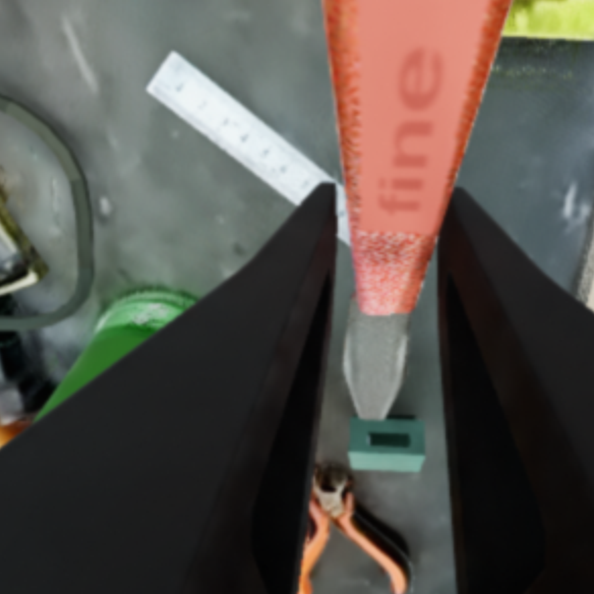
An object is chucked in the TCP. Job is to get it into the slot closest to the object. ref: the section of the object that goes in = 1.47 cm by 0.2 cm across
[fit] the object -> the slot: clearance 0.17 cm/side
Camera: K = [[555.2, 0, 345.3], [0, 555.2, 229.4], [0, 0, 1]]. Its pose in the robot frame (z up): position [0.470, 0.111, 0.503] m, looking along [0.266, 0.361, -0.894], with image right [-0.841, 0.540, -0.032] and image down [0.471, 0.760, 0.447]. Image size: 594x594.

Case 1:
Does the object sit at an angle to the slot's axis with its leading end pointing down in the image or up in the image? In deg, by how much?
Down, 1 degree
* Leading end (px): (371, 417)
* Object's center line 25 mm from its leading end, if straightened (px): (371, 397)
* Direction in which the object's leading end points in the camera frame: [0.01, 0.55, 0.83]

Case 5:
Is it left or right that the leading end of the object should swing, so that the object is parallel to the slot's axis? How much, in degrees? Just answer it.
Right, 2 degrees

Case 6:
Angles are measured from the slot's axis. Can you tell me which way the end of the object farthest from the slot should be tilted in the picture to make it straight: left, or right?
Left

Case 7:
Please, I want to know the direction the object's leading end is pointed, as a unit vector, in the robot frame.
[0.47, 0.73, -0.50]

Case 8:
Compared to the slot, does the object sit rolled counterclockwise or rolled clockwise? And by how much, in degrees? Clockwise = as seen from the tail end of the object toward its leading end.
0 degrees
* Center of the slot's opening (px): (388, 439)
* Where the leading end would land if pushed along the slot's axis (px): (371, 441)

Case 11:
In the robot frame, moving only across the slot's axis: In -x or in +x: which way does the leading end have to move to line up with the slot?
-x

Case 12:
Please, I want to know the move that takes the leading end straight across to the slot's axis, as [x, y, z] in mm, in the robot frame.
[-6.3, 3.3, -0.7]

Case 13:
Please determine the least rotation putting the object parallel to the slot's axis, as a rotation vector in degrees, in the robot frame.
[0, 1, 1]
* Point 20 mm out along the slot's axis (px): (390, 428)

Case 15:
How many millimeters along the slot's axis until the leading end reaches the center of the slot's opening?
Can't tell exactly when looking along the axis: about 31 to 58 mm. A side view would settle it.
